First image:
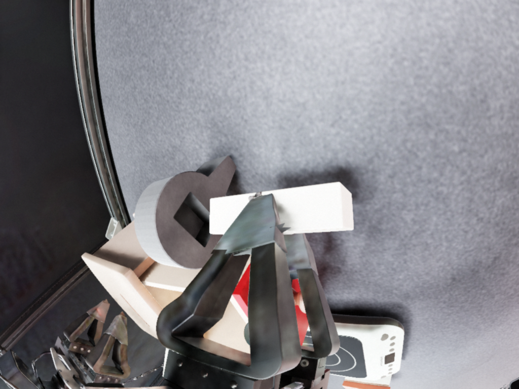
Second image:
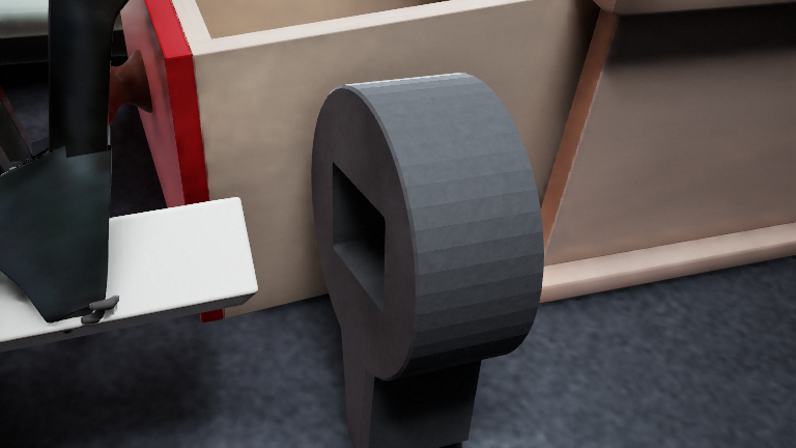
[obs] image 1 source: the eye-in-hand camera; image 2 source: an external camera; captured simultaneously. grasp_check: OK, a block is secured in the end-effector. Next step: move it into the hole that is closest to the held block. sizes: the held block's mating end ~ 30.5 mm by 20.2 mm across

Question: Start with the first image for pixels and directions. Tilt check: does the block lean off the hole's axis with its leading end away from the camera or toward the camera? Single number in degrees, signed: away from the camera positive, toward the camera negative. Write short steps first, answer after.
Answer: If it were straight, the block would be seen about 46° from end-on
It's seen about 52° from end-on
Its tail end leans 52 - 46 = 6° away from the camera, so its leading end points toward the camera
Final answer: -6

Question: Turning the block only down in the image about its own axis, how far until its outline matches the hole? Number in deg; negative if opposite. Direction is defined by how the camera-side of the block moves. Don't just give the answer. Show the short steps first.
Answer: Across its leading end, its midline runs from [225, 234] to [225, 201]
Matched to the hole, that would run from [219, 231] to [231, 205]
So it's rolled about 35° down in the image
Final answer: -35

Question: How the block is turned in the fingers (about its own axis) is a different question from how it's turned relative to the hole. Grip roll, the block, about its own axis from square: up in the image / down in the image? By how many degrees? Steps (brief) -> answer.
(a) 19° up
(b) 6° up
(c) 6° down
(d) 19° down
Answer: Across its leading end, its midline runs from [225, 234] to [225, 201]
Square in the fingers, that would run from [222, 233] to [229, 203]
So it's rolled about 19° down in the image
Final answer: d
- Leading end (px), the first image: [225, 218]
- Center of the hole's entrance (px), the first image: [197, 220]
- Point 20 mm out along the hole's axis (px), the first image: [217, 218]
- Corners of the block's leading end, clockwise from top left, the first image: [209, 198], [240, 204], [240, 235], [208, 233]
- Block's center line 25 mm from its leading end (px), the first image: [261, 215]
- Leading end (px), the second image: [243, 253]
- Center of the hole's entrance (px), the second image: [356, 234]
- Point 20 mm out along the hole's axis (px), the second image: [271, 248]
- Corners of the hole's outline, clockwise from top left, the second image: [332, 160], [385, 218], [383, 313], [332, 247]
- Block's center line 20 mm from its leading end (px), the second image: [150, 270]
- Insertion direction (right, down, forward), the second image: [0.92, -0.15, 0.36]
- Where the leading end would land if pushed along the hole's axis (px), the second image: [356, 234]
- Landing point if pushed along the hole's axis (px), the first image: [198, 220]

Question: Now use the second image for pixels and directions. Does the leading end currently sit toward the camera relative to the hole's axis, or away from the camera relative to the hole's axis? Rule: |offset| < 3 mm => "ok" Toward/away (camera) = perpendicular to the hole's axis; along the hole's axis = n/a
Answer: ok
